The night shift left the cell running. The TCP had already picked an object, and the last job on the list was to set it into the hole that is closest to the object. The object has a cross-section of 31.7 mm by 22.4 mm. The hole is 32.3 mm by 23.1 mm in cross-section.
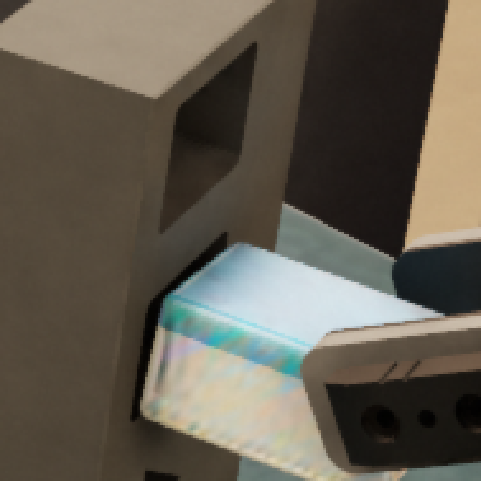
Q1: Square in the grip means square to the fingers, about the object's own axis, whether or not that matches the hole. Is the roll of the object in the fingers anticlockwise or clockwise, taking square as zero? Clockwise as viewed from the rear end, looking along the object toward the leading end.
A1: clockwise
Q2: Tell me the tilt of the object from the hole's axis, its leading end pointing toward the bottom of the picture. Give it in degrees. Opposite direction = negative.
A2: -1
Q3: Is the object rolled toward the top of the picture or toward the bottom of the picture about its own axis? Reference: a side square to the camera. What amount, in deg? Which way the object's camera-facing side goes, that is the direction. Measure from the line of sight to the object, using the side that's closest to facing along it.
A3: 26° down
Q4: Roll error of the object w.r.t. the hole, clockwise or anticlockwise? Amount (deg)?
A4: 5° clockwise
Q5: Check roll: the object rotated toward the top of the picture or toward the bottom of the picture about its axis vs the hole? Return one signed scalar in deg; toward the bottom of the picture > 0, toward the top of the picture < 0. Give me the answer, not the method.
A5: -5
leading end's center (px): [185, 325]
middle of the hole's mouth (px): [179, 325]
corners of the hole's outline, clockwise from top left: [147, 303], [229, 227], [210, 346], [129, 426]
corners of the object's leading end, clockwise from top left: [160, 294], [235, 236], [209, 354], [133, 417]
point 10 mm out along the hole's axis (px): [235, 344]
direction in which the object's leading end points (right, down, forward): [-0.88, -0.32, 0.35]
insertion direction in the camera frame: [-0.88, -0.30, 0.36]
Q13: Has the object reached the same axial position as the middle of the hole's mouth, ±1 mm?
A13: yes
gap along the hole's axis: 0.9 mm
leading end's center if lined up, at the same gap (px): [184, 327]
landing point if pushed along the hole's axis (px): [180, 324]
